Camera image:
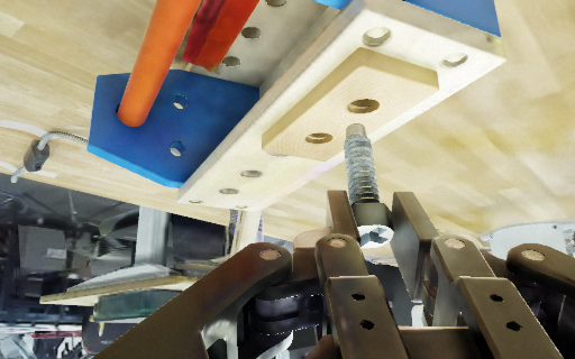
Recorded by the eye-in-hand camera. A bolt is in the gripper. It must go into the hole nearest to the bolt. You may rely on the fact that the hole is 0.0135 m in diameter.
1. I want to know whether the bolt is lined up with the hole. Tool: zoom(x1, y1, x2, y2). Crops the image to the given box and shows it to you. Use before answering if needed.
zoom(250, 70, 410, 230)
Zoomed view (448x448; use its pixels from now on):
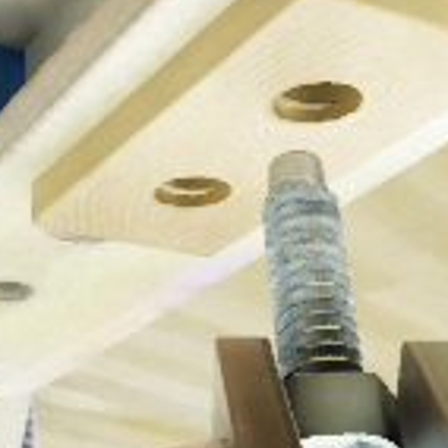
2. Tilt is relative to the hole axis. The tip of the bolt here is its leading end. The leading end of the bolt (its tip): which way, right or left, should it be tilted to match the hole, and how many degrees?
Right, 2.5°
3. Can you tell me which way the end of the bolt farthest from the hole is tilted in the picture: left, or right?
Right
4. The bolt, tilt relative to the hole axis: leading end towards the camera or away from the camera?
Away
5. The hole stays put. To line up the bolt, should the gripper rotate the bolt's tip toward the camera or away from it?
Rotate the tip 14.6° toward the camera.
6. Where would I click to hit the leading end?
(294, 165)
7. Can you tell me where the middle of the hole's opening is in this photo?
(317, 104)
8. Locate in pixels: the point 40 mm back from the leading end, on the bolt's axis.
(324, 395)
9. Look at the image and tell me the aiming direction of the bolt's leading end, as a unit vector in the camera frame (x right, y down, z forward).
[-0.02, -0.83, 0.56]
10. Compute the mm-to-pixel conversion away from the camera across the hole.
3.0
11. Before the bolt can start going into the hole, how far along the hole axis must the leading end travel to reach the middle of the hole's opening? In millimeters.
10.2 mm
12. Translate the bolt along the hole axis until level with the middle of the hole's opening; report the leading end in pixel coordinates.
(290, 105)
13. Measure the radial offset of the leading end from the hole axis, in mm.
4.2 mm
